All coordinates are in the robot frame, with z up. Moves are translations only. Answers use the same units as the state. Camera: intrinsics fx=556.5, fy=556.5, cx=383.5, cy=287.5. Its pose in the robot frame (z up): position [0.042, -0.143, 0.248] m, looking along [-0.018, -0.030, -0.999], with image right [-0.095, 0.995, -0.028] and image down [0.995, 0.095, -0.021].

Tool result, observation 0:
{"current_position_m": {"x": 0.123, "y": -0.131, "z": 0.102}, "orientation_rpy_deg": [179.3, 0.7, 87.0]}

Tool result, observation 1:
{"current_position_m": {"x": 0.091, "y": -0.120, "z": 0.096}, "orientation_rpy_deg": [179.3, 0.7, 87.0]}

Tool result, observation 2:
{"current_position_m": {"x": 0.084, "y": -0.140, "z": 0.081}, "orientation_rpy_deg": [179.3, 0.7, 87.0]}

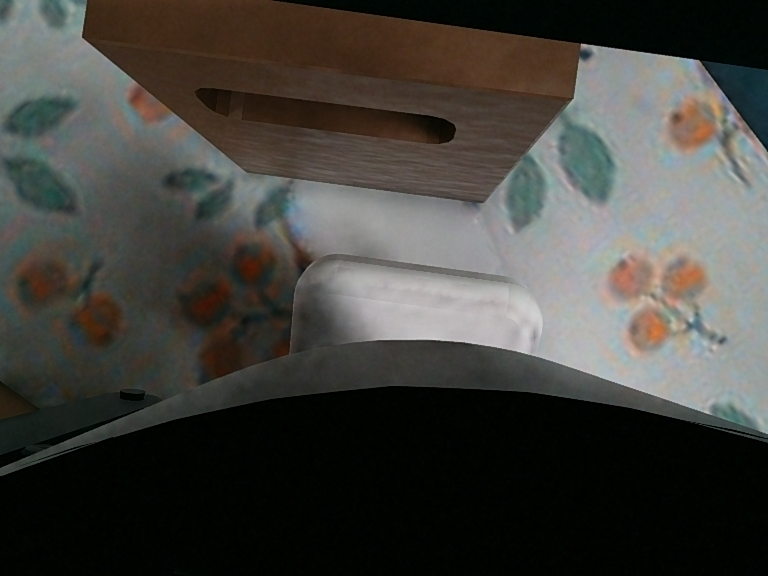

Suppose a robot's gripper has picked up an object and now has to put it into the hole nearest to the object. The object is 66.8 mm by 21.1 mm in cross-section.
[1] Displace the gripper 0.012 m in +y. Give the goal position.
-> {"x": 0.084, "y": -0.128, "z": 0.081}
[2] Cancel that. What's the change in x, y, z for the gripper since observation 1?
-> {"x": -0.007, "y": -0.020, "z": -0.015}
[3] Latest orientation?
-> [179.3, 0.7, 87.0]
